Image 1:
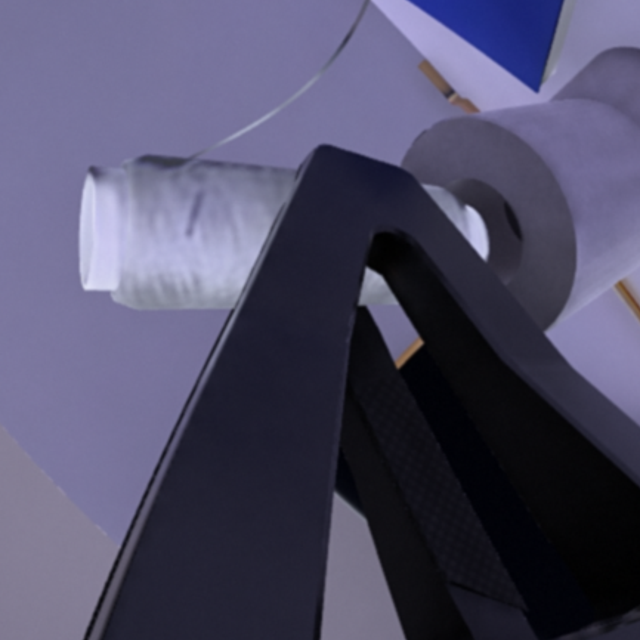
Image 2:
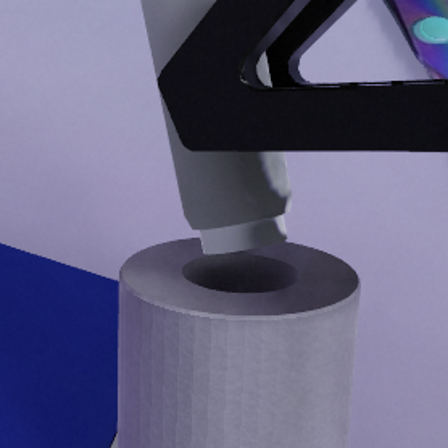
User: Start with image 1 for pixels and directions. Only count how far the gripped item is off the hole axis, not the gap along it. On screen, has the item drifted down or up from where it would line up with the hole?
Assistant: Down
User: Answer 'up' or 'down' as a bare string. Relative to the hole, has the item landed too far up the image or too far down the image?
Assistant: down
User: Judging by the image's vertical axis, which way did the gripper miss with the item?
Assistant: Down
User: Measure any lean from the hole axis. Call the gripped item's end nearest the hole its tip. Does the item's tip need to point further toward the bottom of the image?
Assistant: No
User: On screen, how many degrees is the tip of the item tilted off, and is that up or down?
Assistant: 18.3°, down
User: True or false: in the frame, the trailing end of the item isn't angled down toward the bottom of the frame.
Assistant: True
